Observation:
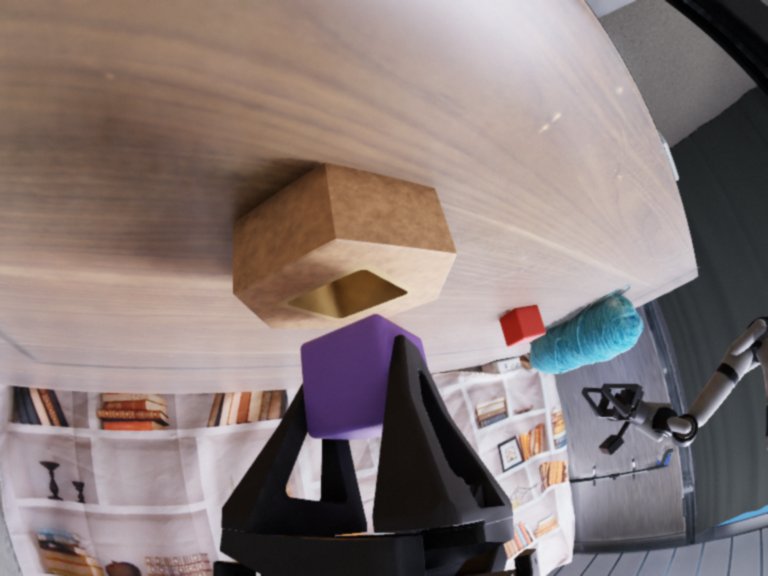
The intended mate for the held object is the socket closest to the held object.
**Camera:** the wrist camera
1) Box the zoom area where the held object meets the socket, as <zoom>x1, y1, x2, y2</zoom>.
<zoom>230, 250, 480, 500</zoom>
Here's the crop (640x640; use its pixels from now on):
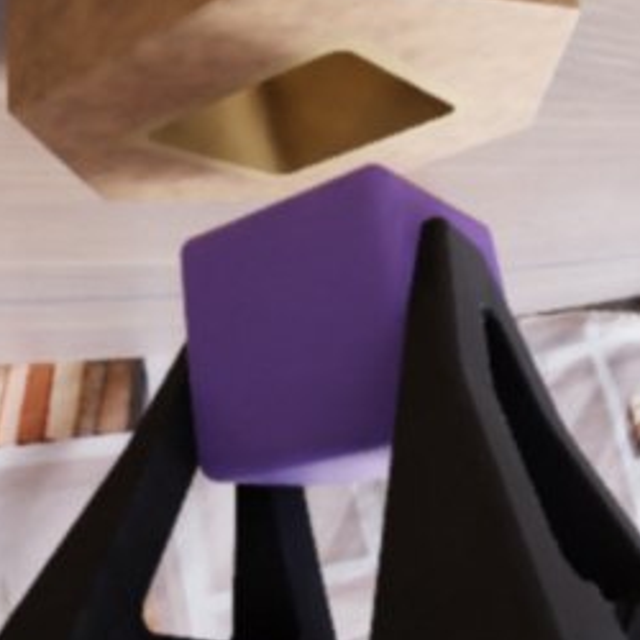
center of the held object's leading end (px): (339, 231)
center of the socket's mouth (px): (306, 123)
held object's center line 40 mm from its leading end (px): (375, 456)
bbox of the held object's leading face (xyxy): [174, 153, 490, 286]
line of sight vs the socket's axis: 69.3°

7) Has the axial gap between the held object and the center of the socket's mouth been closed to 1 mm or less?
no
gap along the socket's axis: 0.0211 m
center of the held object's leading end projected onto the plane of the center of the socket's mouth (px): (319, 120)
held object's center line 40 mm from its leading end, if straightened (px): (383, 456)

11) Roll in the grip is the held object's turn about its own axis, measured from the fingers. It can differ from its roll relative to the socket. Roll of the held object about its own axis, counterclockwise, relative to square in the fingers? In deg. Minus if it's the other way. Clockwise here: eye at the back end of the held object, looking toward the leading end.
0.0

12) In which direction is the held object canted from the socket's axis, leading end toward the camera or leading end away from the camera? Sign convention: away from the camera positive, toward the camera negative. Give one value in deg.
8.8

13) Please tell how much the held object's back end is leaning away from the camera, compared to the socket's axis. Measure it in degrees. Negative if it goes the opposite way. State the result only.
-8.8

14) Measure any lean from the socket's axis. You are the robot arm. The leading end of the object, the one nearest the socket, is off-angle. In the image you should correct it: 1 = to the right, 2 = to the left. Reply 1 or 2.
2

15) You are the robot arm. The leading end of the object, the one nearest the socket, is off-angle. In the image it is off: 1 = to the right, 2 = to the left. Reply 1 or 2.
1

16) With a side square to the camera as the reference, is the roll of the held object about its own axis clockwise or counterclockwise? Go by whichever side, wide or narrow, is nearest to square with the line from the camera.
counterclockwise
